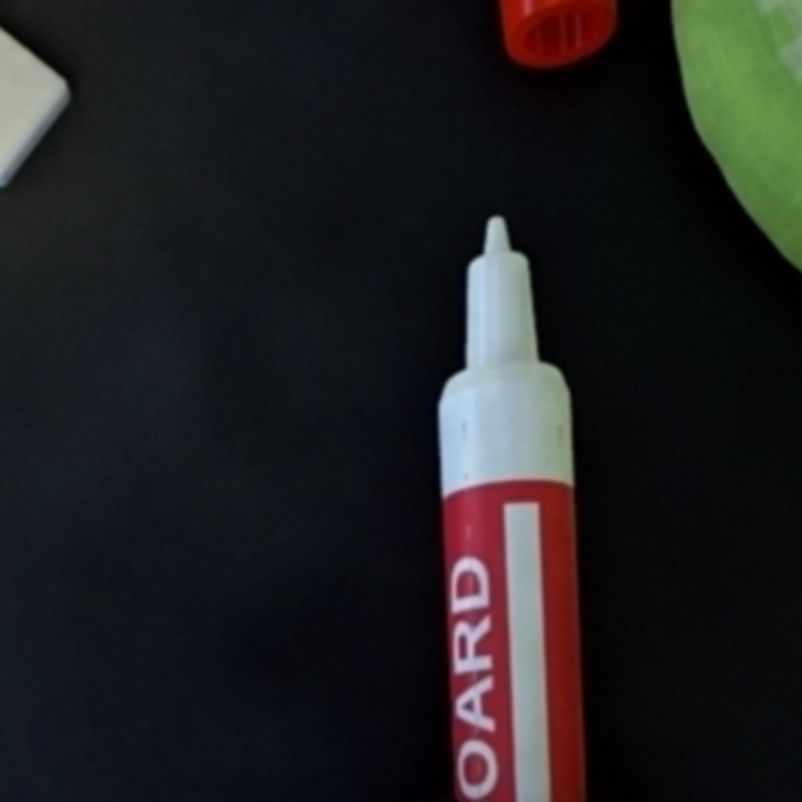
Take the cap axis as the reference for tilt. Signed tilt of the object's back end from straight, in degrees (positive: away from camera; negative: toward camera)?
-2°
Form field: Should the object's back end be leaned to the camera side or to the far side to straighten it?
The back end should be leaned 2° to the far side.
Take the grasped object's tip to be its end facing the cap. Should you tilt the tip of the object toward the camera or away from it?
toward
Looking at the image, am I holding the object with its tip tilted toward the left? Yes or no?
No
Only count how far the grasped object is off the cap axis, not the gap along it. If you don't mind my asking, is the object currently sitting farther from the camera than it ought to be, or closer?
closer
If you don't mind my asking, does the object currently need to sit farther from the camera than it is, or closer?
farther
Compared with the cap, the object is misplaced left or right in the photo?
Left
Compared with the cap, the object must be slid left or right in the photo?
Right
